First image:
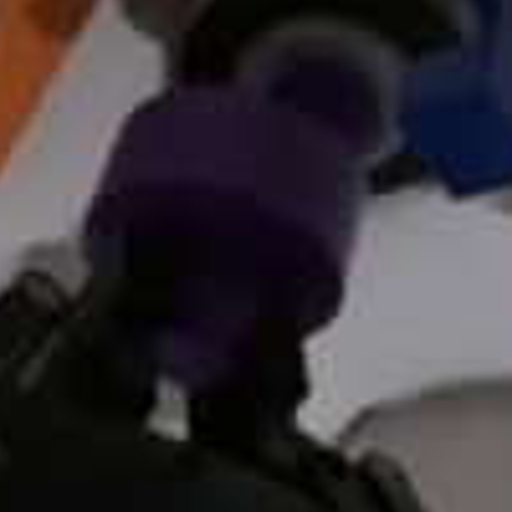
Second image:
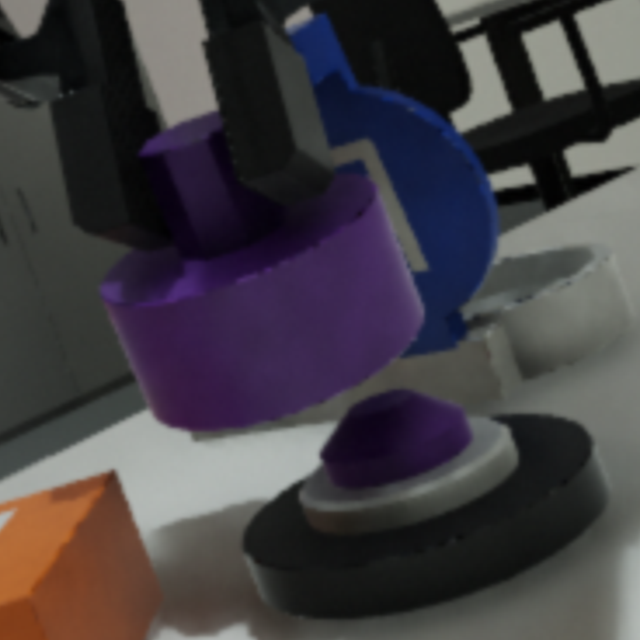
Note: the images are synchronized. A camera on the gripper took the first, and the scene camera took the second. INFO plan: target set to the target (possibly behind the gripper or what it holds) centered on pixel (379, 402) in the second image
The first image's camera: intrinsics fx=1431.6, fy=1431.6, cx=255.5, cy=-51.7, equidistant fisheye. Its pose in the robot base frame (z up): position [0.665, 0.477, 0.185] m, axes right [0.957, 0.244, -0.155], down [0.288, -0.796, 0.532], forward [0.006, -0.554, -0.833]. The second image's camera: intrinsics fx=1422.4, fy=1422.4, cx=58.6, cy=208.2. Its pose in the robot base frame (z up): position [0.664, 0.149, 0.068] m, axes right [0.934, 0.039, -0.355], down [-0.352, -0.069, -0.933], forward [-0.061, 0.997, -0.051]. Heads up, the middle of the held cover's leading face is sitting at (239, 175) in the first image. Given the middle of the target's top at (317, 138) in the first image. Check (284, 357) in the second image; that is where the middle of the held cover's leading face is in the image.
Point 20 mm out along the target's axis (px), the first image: (299, 228)
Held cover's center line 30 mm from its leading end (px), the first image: (187, 342)
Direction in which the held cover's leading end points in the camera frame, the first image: [0.22, -0.64, 0.73]
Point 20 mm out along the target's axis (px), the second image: (327, 262)
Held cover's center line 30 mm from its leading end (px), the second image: (200, 150)
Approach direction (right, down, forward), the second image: [0.36, 0.93, 0.05]
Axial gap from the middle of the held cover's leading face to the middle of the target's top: 11 mm
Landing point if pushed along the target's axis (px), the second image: (312, 431)
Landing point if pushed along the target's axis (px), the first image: (251, 129)
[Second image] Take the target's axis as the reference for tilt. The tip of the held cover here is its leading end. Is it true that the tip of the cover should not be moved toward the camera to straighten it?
No
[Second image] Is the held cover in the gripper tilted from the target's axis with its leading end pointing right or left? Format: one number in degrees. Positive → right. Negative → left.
+1
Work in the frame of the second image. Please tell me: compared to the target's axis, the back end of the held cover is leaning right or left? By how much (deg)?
Left, 1°
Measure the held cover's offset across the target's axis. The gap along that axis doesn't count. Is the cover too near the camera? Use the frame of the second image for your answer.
Yes
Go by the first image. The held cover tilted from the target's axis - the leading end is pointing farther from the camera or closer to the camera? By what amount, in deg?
Closer, 9°
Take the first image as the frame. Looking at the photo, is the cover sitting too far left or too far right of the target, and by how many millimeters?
Too far left, 10 mm
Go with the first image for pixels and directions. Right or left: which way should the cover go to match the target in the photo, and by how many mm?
Right, 10 mm
